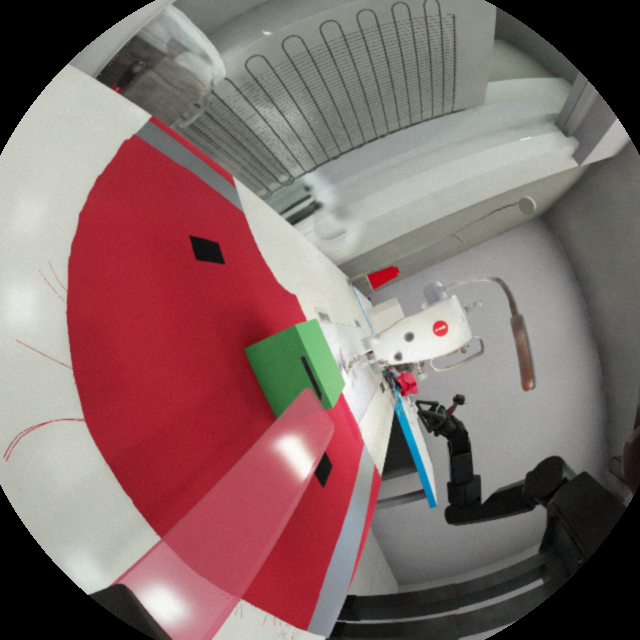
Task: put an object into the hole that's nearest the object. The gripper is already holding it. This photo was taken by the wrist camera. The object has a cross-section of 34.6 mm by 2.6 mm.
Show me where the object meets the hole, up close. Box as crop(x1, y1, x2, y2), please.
crop(160, 300, 430, 570)
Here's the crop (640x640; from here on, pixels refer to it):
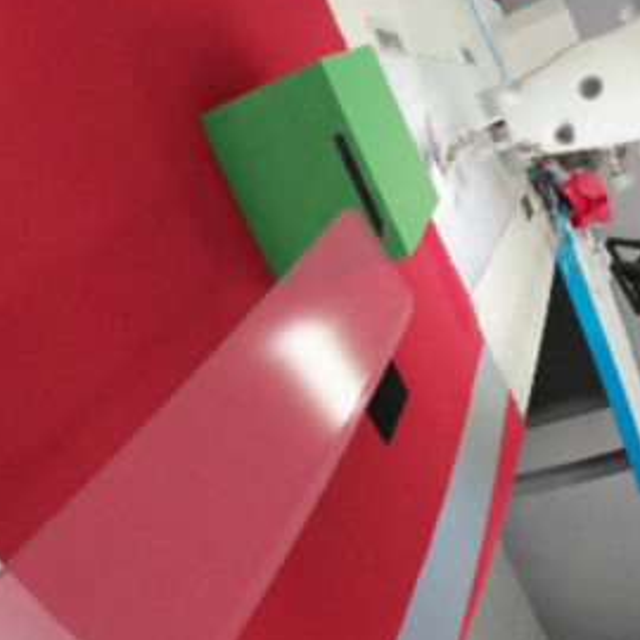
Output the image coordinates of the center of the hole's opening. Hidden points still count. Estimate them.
(360, 186)
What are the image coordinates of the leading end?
(383, 257)
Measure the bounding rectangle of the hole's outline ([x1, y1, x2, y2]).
[333, 132, 383, 235]
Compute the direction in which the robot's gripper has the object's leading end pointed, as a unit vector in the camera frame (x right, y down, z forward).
[0.30, -0.17, 0.94]
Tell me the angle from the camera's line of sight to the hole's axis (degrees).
26
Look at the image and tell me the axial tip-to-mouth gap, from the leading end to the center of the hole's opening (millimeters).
28.5
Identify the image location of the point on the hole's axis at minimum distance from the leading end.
(328, 219)
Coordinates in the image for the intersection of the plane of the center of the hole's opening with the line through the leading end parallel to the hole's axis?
(408, 218)
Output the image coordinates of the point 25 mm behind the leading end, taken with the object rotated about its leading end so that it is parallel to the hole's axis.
(354, 301)
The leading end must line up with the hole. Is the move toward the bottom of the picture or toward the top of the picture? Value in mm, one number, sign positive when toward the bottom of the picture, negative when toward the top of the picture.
-9.3
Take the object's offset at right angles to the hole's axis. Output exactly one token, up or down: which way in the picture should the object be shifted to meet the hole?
up
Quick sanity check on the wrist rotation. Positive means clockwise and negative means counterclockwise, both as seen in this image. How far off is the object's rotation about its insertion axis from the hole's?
-6°
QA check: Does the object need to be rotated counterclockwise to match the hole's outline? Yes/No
No
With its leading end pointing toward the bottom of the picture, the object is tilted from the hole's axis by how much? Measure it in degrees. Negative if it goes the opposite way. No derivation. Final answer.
-5
